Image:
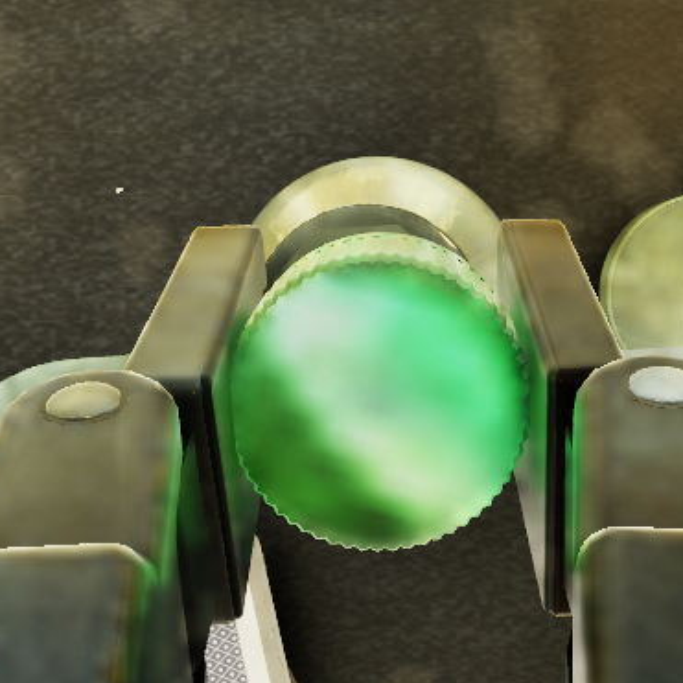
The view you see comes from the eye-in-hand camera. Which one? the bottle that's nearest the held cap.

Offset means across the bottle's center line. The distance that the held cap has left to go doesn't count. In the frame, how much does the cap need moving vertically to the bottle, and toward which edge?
3.7 mm, toward the top edge

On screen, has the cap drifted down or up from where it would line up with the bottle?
Down

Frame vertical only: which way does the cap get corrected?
Toward the top

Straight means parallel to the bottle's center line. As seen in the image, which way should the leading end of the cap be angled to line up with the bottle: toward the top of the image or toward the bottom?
bottom

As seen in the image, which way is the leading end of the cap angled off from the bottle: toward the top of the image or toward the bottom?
top

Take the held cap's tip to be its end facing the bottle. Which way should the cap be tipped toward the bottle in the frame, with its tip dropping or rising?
dropping

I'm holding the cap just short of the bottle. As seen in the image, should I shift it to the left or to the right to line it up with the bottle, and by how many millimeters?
To the left, 1.9 mm
